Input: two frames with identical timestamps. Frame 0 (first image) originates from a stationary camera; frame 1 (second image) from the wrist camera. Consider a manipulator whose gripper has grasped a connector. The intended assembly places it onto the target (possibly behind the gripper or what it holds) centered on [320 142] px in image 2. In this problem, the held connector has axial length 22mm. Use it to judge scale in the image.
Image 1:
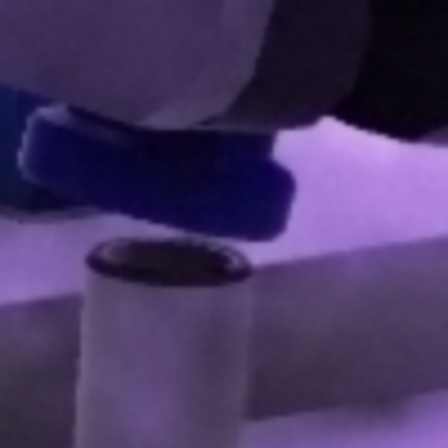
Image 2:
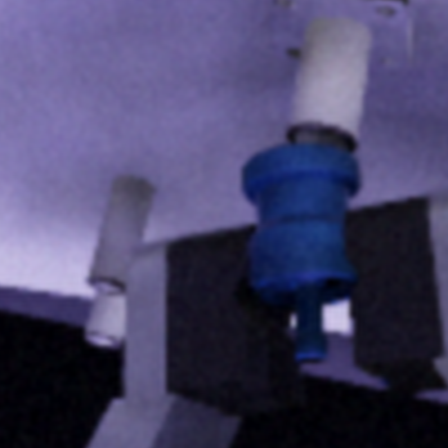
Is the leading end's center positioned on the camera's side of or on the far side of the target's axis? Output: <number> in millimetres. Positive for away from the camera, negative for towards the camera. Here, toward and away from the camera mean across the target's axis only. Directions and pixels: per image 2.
0.8
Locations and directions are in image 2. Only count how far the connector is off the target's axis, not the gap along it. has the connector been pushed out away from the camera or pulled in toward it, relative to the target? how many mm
pushed out away from the camera, 0.8 mm
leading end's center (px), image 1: (149, 206)
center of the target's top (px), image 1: (169, 255)
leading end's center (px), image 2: (300, 165)
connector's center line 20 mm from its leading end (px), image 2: (311, 342)
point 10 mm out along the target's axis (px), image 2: (307, 224)
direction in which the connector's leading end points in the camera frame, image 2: [-0.05, -0.83, 0.55]
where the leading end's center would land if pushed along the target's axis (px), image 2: (304, 142)
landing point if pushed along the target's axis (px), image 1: (145, 262)
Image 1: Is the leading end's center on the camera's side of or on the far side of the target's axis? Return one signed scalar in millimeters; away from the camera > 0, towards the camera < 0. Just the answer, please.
-1.7
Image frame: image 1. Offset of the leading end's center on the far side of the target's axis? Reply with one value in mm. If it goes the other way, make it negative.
-1.7
